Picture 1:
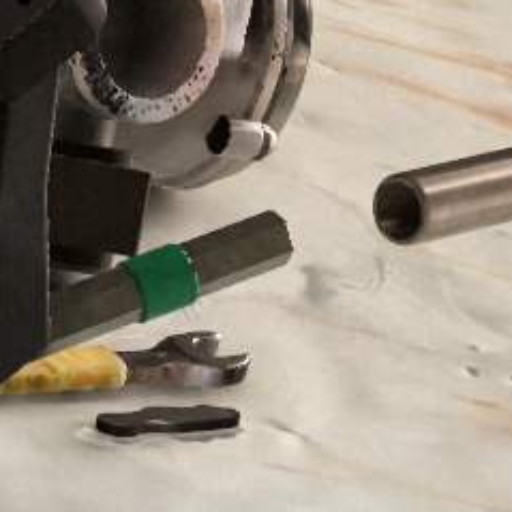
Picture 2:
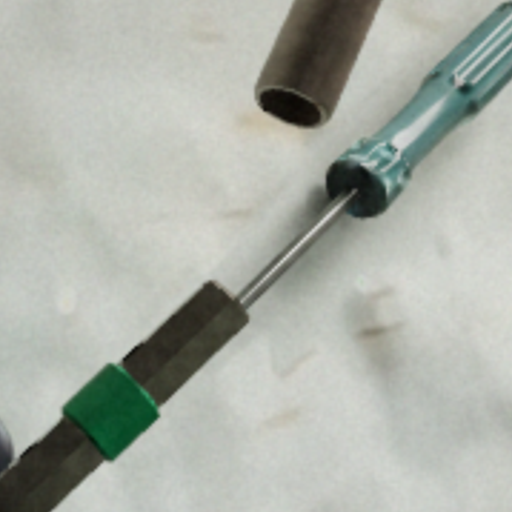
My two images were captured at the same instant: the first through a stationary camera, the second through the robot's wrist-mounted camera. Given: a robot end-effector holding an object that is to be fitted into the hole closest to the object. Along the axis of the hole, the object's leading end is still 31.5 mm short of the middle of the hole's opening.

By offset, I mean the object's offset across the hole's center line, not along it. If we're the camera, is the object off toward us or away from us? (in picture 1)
toward us
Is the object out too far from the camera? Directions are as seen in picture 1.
No
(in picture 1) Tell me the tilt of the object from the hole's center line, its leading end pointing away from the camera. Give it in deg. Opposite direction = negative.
-21
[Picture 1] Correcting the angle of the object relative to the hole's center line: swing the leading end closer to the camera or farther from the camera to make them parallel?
farther
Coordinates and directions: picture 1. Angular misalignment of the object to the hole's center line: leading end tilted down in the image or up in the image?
up
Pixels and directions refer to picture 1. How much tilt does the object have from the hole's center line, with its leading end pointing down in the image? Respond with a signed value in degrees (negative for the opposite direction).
-7
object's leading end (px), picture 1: (282, 235)
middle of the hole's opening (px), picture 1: (398, 211)
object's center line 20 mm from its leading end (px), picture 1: (174, 276)
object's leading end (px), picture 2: (229, 298)
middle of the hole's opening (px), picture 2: (290, 107)
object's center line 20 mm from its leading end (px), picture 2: (128, 394)
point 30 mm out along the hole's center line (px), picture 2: (213, 280)
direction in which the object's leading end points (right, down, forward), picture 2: [0.74, -0.66, 0.15]
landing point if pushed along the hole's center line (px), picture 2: (309, 115)
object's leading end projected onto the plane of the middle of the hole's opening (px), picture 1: (411, 204)
